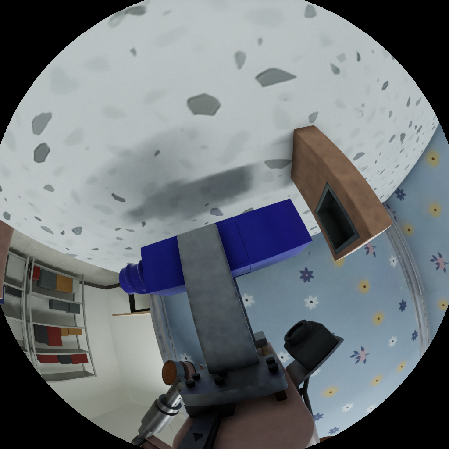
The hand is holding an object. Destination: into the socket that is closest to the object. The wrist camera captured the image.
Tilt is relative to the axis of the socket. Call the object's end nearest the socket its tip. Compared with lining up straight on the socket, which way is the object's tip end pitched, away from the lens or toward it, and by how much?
Away from the lens, 7°
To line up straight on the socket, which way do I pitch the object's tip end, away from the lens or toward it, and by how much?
Toward the lens, 7°
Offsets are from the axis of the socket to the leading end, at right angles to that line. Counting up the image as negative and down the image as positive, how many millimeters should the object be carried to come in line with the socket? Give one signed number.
+6 mm
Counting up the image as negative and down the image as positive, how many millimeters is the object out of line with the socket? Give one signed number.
-6 mm
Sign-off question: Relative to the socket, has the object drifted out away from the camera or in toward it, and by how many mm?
Out away from the camera, 3 mm
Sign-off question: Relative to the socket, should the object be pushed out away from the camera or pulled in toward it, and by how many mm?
In toward the camera, 3 mm
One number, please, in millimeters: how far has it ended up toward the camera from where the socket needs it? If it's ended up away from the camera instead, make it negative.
-3 mm
